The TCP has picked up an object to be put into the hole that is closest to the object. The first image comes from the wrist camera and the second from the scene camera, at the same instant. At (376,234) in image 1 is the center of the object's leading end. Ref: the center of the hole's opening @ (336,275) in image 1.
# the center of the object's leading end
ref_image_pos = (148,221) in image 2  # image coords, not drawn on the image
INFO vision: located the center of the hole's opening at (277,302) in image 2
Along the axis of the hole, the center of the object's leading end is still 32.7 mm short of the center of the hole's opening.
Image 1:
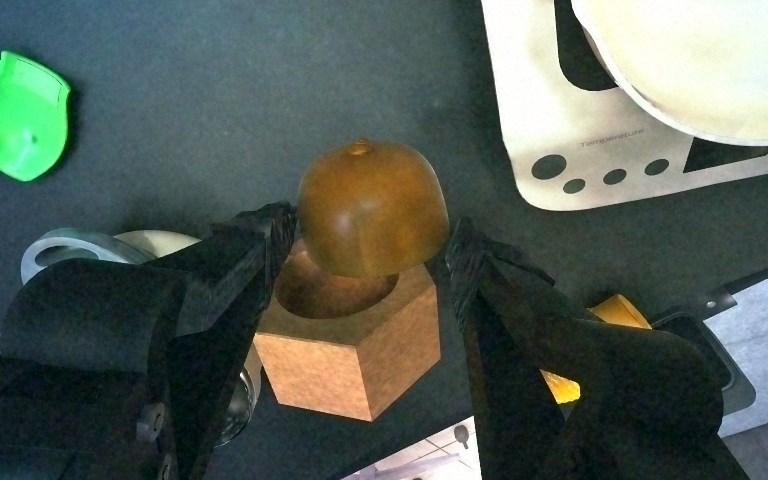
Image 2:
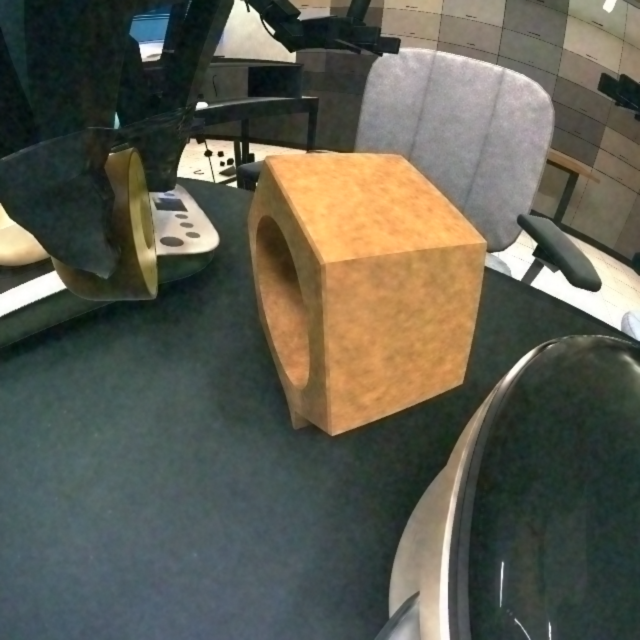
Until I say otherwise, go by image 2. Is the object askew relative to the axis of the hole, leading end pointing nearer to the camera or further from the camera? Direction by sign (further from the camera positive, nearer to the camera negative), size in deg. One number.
1
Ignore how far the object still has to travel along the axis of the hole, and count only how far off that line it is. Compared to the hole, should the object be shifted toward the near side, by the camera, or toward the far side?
Toward the near side, 7.8 mm.
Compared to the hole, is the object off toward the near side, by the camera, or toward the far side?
Toward the far side, 7.8 mm.
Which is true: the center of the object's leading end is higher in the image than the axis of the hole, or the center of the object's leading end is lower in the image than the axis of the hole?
higher
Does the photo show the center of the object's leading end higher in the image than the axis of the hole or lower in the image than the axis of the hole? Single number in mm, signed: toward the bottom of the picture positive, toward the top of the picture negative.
-29.6
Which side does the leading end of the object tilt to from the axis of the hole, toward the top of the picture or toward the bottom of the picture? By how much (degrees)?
down, 1 deg
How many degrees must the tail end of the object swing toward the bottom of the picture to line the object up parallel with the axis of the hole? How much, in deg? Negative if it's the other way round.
1
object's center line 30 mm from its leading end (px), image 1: (362,146)
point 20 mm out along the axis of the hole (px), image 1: (327,234)
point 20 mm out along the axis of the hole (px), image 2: (207,316)
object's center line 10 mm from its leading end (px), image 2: (116,228)
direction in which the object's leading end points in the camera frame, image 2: [0.92, -0.20, 0.34]
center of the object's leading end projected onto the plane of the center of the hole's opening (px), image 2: (256,203)
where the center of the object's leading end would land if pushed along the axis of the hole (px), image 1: (388,309)
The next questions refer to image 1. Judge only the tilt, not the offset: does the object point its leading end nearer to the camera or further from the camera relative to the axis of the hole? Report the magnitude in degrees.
further, 1 deg
